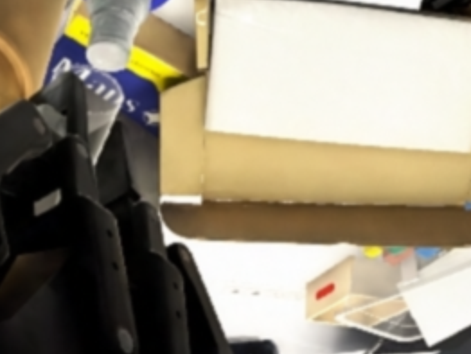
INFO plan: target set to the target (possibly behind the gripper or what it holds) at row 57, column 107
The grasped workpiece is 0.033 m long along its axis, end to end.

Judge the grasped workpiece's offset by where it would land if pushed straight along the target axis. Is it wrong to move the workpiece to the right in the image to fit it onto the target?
No

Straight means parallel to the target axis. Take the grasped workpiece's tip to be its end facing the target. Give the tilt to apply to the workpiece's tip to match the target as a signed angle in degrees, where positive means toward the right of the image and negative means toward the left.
-5.3°

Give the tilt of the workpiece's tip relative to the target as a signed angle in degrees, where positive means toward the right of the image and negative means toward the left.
+5.3°
